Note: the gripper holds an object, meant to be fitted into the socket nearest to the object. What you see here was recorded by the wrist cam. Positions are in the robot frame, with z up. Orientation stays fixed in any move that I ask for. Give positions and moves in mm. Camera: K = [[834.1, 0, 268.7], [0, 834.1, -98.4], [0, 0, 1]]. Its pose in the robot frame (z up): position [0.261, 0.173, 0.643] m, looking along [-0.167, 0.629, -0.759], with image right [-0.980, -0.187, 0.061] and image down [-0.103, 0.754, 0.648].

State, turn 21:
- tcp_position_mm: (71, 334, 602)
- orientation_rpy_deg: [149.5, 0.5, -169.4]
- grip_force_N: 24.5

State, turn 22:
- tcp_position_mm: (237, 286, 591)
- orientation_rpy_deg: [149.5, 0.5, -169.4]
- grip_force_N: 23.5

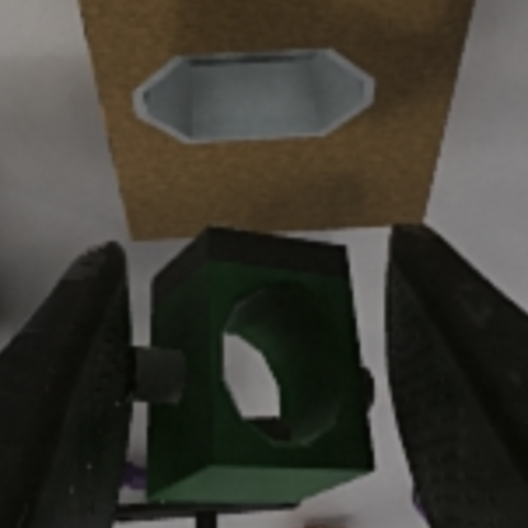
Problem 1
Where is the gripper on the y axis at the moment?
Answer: 286
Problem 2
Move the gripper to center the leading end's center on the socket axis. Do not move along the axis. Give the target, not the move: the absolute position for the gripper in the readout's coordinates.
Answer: (235, 285, 591)
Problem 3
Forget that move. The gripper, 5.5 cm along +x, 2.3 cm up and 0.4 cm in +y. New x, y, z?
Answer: (292, 290, 614)
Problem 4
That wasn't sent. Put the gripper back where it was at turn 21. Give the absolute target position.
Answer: (71, 334, 602)
